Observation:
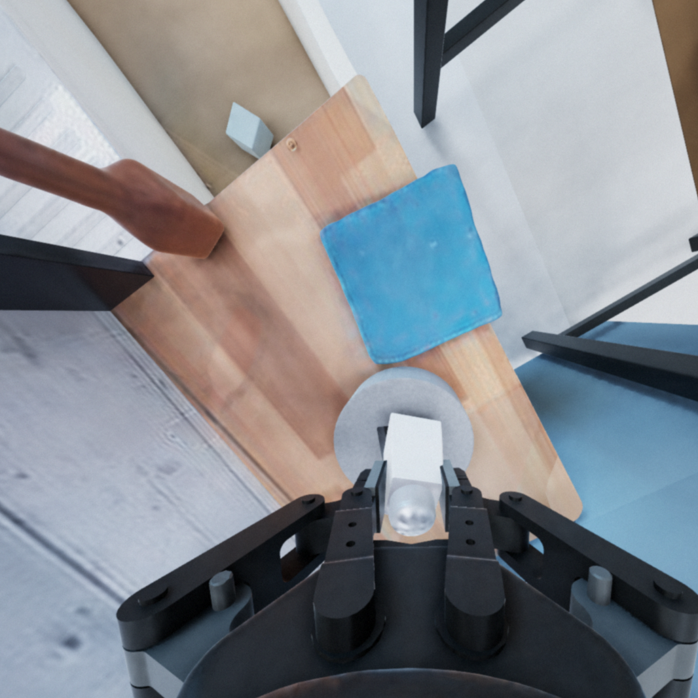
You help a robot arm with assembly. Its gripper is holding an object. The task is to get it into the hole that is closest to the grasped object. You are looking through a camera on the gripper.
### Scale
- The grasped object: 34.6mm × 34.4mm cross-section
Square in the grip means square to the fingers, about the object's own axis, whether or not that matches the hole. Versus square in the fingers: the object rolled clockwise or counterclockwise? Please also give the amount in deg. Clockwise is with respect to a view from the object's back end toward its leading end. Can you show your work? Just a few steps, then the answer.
Across its leading end, its midline runs from (386, 433) to (435, 442)
Square in the fingers, that would run from (386, 438) to (436, 437)
So it's rolled about 12° clockwise
Final answer: clockwise, 12°

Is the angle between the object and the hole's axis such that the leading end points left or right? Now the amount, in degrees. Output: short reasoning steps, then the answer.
Leading end at (411, 438)
50 mm back along its center line: (411, 489)
If it were straight, that would be at (410, 480)
The difference has a component of 0.9 px right
At about 1.92 px/mm, that's 0.9 / 1.92 = 0.5 mm
Its back end leans asin(0.5 / 50) = 1° that way, so its leading end points left
Final answer: left, 1°

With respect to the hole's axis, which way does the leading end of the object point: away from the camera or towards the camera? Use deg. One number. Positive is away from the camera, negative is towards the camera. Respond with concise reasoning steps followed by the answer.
If it were straight, the object would be seen about 26° from end-on
It's seen about 32° from end-on
Its back end leans 32 - 26 = 6° away from the camera, so its leading end points towards the camera
Final answer: -6

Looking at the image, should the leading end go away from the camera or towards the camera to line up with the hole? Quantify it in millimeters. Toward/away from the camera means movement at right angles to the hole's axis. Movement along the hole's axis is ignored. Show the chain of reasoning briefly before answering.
Leading end at (411, 438), hole at (403, 446)
Gap along the axis ≈ 10.0 mm
Pushed straight in, it lands at (411, 432)
Its miss has a component of 14.8 px towards the camera
Scale that way ≈ 1.23 px/mm
Offset = 14.8 / 1.23 = 12.0 mm
Final answer: away, 12.0 mm

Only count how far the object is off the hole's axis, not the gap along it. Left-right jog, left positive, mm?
5.1 mm

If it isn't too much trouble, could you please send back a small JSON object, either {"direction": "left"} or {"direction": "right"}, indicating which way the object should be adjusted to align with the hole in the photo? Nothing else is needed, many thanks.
{"direction": "left"}

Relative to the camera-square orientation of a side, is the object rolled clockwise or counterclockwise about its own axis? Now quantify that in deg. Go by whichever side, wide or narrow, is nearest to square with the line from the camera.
clockwise, 11°

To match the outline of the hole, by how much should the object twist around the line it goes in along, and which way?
Anticlockwise, 18°.

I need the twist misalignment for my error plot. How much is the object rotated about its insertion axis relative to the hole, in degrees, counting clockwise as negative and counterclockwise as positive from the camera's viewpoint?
-18°
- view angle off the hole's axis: 28°
